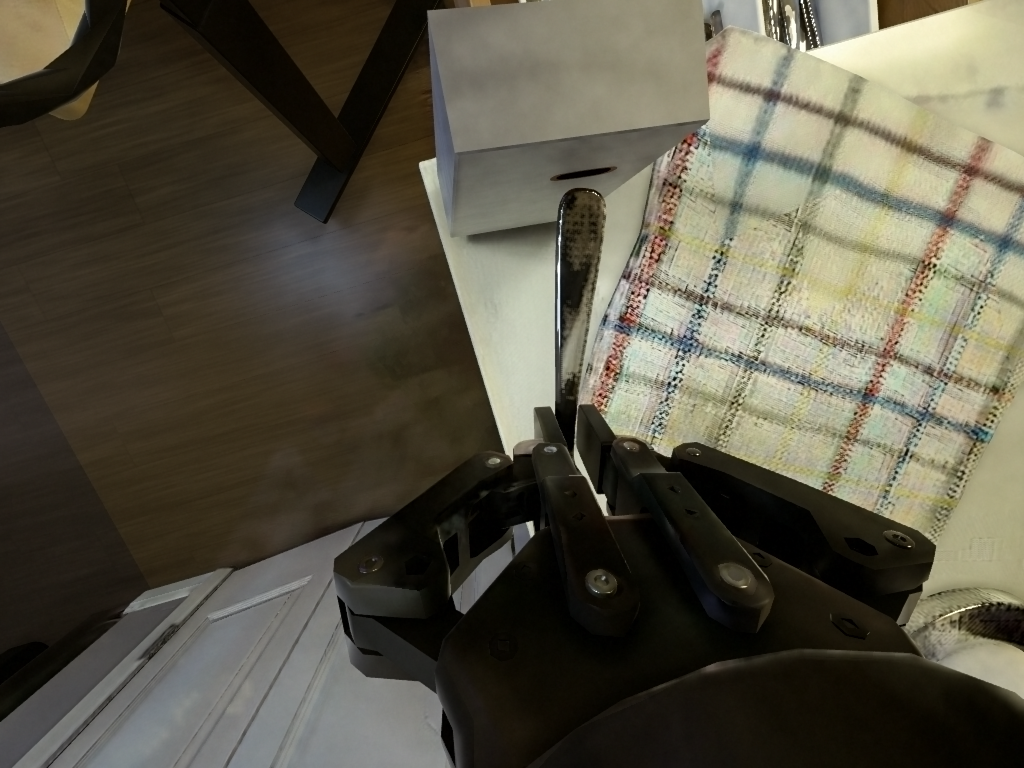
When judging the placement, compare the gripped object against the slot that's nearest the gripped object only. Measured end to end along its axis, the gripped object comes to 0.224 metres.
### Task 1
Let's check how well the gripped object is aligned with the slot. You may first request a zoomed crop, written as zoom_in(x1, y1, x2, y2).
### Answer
zoom_in(390, 90, 690, 390)
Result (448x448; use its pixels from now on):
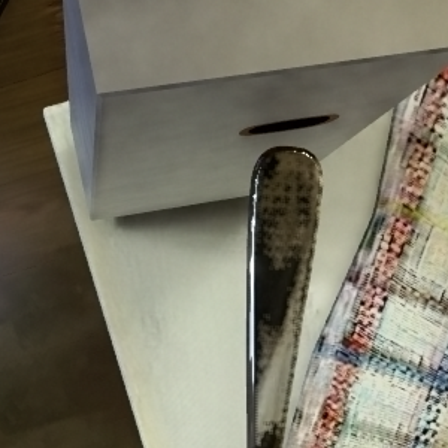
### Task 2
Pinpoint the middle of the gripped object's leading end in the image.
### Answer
[290, 146]
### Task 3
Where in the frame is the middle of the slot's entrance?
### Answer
[289, 125]
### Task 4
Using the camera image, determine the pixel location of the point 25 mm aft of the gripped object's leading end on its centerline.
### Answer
[281, 250]
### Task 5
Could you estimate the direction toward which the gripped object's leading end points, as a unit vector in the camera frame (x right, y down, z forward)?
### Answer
[0.05, -0.96, -0.26]
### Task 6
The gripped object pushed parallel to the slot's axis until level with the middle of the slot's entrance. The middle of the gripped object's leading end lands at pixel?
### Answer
[288, 127]
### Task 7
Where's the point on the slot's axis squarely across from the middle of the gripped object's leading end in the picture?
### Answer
[291, 144]
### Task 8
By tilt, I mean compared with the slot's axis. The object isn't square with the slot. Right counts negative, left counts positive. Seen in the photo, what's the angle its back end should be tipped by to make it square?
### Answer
-13°
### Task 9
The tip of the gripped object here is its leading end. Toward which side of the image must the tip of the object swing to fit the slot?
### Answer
Left
